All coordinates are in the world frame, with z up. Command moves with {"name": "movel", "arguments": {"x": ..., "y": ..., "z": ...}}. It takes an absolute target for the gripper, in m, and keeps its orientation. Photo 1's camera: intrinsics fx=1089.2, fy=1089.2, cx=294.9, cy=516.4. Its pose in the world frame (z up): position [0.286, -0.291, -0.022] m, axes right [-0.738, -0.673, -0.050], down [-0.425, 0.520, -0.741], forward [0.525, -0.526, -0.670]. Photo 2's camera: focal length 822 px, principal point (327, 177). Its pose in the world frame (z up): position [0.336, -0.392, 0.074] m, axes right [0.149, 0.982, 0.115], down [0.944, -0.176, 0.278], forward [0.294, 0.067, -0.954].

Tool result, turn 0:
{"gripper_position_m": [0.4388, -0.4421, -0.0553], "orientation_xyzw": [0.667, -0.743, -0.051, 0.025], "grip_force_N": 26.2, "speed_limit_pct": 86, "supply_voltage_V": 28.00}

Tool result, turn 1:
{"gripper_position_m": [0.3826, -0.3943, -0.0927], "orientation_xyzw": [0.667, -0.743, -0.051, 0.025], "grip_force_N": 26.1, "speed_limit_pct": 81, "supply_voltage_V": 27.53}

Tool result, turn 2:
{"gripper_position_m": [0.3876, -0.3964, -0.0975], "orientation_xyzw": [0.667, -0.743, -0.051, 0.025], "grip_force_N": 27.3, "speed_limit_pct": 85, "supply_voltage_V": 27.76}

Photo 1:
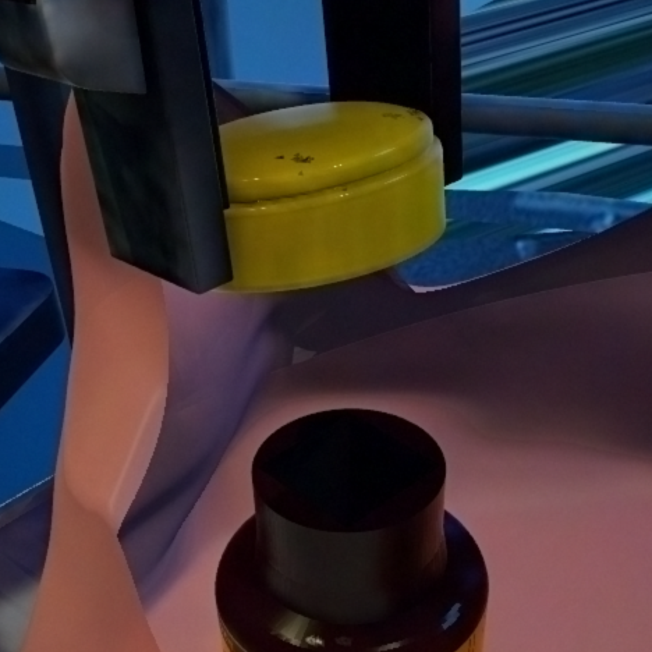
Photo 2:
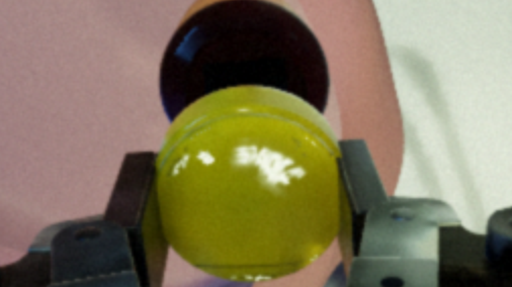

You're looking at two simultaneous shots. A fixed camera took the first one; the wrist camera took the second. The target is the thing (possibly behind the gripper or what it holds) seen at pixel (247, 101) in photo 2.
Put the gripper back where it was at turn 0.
{"name": "movel", "arguments": {"x": 0.4388, "y": -0.4421, "z": -0.0553}}
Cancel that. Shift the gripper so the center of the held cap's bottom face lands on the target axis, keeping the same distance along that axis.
{"name": "movel", "arguments": {"x": 0.3794, "y": -0.3950, "z": -0.0975}}
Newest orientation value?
[0.667, -0.743, -0.051, 0.025]
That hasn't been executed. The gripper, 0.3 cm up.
{"name": "movel", "arguments": {"x": 0.3876, "y": -0.3964, "z": -0.0945}}
